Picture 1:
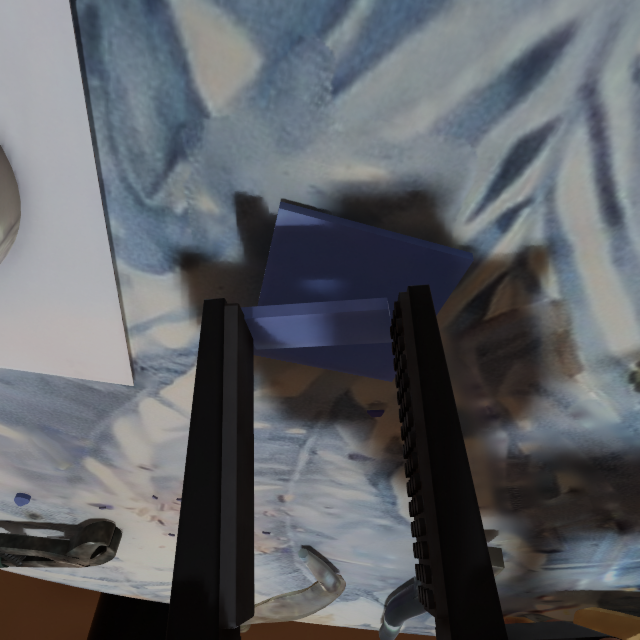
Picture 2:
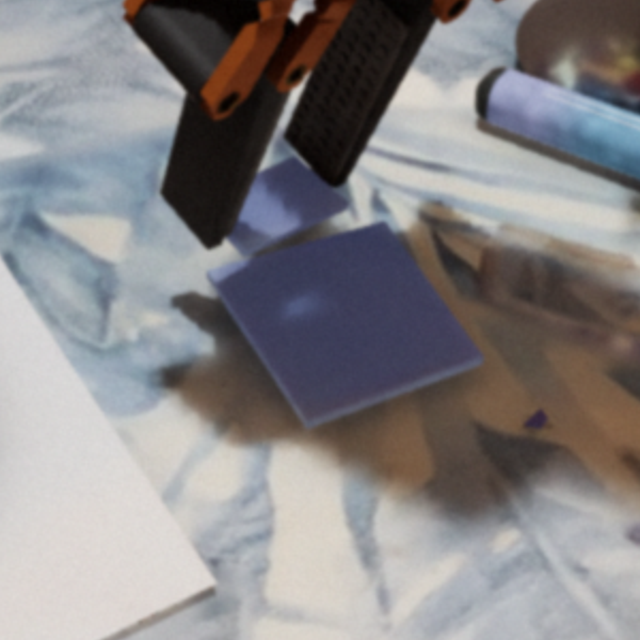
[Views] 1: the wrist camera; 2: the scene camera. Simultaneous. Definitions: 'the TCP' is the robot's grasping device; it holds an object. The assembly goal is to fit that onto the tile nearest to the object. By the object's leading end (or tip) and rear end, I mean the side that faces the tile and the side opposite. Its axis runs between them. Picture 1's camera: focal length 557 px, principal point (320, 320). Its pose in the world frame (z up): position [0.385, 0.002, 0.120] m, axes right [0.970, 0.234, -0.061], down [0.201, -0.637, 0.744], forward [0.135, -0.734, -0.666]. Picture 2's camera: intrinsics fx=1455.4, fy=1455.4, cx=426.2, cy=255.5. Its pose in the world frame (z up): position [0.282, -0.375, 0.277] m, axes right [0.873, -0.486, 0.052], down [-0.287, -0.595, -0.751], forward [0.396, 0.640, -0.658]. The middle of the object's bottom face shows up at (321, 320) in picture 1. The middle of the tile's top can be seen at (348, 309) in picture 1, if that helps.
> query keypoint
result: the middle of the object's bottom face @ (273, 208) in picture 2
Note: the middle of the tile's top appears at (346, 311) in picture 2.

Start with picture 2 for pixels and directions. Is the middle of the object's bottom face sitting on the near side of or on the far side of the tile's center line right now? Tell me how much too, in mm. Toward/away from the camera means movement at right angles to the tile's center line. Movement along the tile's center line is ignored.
13.3 mm to the far side
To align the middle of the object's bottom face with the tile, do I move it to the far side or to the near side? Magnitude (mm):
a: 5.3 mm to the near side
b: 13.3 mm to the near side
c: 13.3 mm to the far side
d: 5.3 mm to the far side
b
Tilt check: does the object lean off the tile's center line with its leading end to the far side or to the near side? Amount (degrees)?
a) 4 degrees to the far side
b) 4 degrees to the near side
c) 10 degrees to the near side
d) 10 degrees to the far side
d
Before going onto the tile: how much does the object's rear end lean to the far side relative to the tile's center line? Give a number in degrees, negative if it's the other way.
-10
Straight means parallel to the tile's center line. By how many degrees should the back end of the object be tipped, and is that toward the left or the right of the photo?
16°, toward the left.
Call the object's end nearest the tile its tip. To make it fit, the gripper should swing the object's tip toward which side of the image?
Right
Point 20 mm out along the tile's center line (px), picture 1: (346, 361)
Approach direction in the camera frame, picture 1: [0.06, -0.74, 0.67]
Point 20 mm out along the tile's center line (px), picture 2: (347, 256)
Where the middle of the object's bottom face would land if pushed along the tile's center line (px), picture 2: (274, 278)
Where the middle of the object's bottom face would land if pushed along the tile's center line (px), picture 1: (326, 252)
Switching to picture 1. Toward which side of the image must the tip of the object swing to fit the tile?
Right
